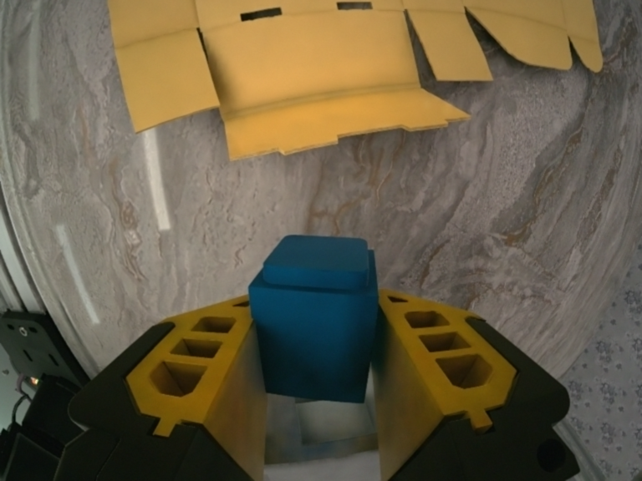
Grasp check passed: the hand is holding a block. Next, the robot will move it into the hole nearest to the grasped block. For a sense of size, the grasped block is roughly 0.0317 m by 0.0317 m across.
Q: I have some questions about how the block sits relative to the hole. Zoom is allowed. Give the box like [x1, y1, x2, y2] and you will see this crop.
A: [200, 181, 500, 481]
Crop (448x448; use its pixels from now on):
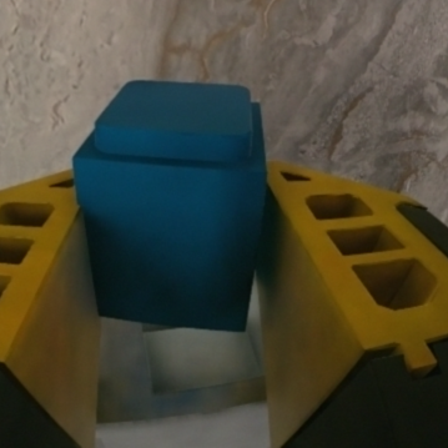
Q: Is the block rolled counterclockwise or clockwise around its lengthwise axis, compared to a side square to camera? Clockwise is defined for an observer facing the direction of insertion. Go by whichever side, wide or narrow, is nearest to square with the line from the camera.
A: clockwise
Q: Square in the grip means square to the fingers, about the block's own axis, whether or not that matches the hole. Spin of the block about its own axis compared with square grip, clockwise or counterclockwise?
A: clockwise
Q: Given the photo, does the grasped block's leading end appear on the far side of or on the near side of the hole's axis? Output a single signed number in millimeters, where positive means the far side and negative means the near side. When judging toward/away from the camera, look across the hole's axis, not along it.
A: 0.4
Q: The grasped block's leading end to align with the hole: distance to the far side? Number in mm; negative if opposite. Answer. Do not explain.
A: -0.4
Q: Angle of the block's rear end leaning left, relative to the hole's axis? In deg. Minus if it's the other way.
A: 0
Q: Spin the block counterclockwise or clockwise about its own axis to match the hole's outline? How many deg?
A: 17 degrees counterclockwise
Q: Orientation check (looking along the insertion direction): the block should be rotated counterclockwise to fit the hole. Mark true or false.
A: True
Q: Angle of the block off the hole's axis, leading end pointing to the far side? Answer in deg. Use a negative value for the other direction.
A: -8
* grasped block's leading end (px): [177, 276]
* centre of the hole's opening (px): [207, 329]
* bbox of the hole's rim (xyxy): [136, 272, 288, 394]
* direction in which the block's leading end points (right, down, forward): [-0.01, 0.95, 0.32]
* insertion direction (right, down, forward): [-0.01, 0.89, 0.45]
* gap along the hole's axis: 22.4 mm
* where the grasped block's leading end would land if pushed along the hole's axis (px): [177, 326]
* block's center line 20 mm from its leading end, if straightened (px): [178, 215]
